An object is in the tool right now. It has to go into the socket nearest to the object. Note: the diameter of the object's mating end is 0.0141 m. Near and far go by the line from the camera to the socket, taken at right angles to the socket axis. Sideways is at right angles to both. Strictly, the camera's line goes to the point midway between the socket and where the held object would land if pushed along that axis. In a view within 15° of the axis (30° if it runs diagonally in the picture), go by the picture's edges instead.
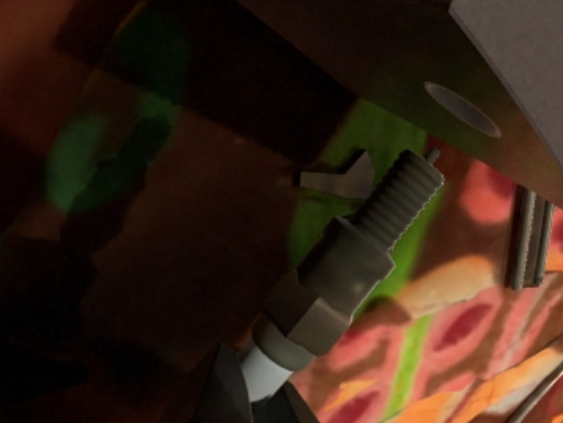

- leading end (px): [436, 149]
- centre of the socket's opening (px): [462, 110]
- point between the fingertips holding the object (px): [232, 377]
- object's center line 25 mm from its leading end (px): [349, 261]
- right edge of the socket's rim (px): [497, 134]
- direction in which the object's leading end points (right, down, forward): [0.58, -0.78, -0.22]
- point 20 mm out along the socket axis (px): [402, 199]
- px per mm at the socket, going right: 5.5
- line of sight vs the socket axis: 78°
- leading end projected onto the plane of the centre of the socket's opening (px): [464, 105]
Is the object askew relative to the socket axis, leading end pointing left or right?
right
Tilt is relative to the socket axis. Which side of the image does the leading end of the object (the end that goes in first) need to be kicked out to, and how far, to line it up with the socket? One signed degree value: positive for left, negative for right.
3°
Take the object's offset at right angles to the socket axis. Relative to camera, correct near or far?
Far
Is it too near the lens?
Yes
